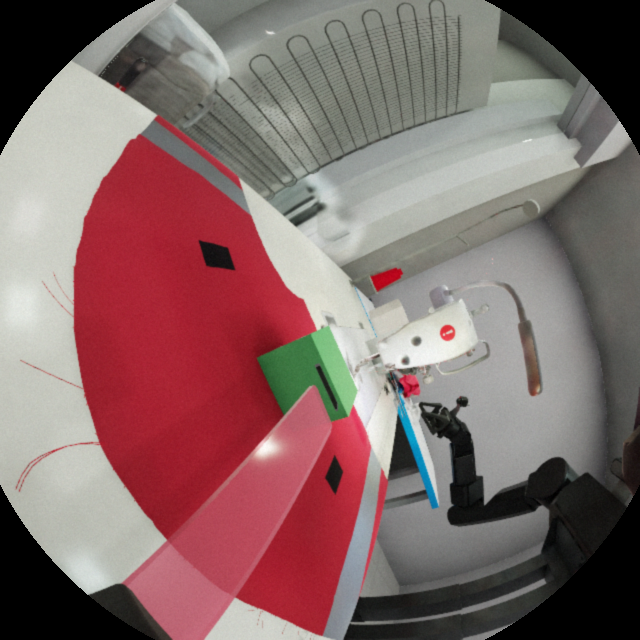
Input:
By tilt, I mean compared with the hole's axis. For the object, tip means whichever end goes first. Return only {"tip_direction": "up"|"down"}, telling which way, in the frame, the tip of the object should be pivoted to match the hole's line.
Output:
{"tip_direction": "down"}

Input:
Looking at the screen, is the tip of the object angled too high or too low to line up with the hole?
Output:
Too high

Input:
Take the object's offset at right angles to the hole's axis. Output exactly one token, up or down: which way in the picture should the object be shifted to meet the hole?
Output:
up

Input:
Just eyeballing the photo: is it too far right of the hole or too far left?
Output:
It's too far right.

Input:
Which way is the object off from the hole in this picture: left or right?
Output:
right

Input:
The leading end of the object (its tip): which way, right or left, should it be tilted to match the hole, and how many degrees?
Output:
Left, 2°

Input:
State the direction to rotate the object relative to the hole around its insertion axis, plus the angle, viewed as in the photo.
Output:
counterclockwise, 5°

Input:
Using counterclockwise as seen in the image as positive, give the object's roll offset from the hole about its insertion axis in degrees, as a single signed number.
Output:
-5

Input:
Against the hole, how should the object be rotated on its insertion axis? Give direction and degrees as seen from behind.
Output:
Anticlockwise 5°
